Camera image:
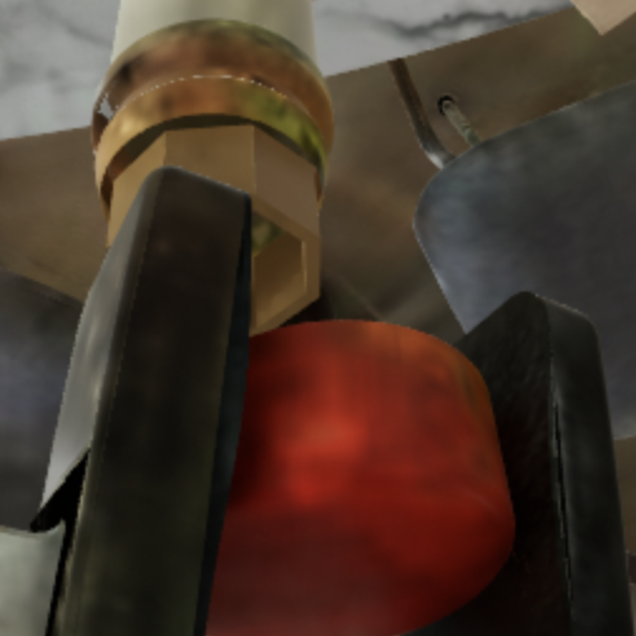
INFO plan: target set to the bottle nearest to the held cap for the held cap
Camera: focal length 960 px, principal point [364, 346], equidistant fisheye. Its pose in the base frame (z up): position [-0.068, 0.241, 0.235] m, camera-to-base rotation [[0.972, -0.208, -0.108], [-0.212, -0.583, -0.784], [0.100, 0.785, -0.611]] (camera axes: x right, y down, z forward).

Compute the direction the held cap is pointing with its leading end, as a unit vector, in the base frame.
[-0.06, -0.11, -0.99]
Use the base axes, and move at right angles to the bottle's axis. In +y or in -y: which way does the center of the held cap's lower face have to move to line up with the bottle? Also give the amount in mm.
3 mm -y
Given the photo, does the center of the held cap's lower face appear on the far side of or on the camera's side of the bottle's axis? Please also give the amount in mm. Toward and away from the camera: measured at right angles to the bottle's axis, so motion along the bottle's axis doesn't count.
5 mm to the camera's side
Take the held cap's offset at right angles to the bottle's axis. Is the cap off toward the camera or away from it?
toward
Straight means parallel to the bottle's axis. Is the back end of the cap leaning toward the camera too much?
Yes
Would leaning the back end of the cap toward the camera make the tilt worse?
Yes
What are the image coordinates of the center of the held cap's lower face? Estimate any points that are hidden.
[322, 431]
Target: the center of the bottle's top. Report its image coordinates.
[216, 273]
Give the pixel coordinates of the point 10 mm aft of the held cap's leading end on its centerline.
[337, 539]
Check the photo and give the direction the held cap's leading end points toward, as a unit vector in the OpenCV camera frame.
[-0.14, -0.70, 0.70]
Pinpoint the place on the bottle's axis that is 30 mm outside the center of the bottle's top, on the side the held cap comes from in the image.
[220, 566]
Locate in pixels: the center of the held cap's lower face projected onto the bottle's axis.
[218, 470]
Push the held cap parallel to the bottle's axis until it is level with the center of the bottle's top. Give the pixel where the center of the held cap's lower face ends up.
[304, 232]
